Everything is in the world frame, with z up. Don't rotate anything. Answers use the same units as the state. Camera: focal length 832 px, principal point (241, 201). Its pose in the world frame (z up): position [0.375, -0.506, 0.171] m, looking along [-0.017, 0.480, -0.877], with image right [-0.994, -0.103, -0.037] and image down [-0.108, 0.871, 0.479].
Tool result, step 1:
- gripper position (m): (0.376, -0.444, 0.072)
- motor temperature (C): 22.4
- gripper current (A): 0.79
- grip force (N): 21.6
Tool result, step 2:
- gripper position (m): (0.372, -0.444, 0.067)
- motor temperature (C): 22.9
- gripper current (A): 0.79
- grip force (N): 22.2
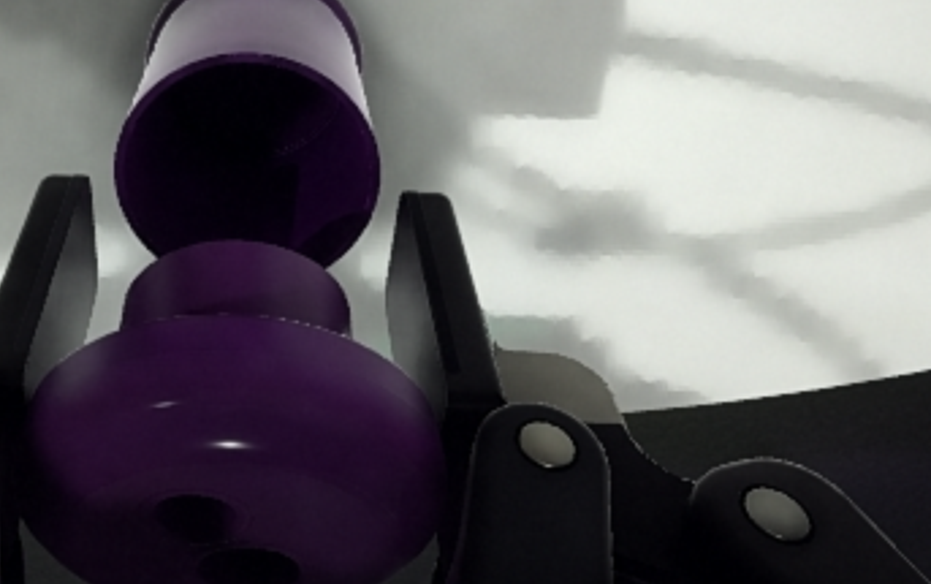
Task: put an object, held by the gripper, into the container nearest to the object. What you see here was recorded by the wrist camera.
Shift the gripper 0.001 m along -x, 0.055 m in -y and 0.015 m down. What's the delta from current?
(-0.001, -0.055, -0.015)

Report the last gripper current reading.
0.79 A

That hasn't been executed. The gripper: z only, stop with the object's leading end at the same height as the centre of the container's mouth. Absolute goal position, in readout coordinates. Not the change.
(0.372, -0.444, 0.035)
